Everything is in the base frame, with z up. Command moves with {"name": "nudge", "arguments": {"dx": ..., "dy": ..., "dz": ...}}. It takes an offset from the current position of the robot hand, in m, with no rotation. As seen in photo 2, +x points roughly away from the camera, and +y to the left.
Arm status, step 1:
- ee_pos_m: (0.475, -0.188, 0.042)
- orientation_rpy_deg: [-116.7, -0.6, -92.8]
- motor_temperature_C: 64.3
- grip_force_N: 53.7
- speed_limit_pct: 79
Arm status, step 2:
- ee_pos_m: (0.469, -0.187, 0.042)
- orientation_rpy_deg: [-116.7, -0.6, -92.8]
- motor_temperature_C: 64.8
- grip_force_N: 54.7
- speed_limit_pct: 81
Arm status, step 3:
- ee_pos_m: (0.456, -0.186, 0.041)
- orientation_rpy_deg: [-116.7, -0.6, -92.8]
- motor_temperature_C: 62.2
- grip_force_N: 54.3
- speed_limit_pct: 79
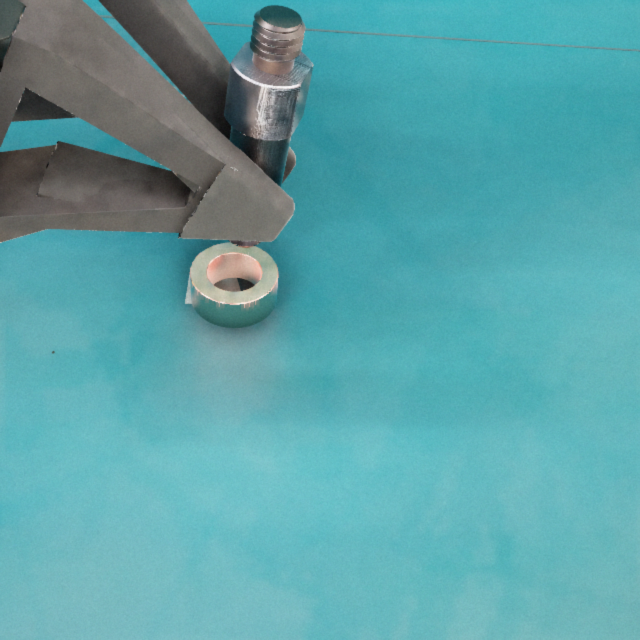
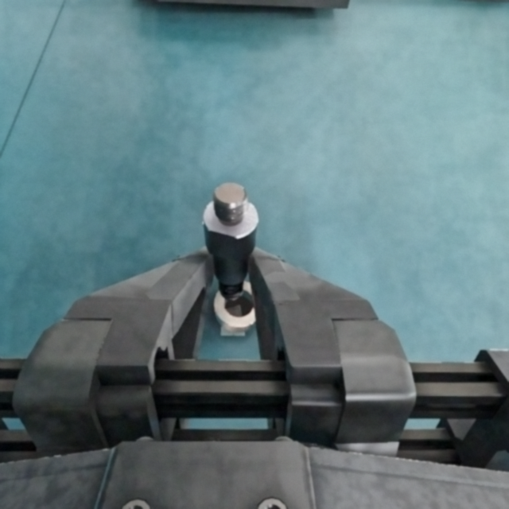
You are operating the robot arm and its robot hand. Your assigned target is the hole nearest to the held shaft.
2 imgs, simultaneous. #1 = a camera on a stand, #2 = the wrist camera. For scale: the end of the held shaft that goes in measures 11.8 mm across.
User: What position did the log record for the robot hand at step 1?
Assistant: (0.475, -0.188, 0.042)

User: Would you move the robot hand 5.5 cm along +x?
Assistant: {"name": "nudge", "arguments": {"dx": 0.055, "dy": 0.000, "dz": 0.000}}
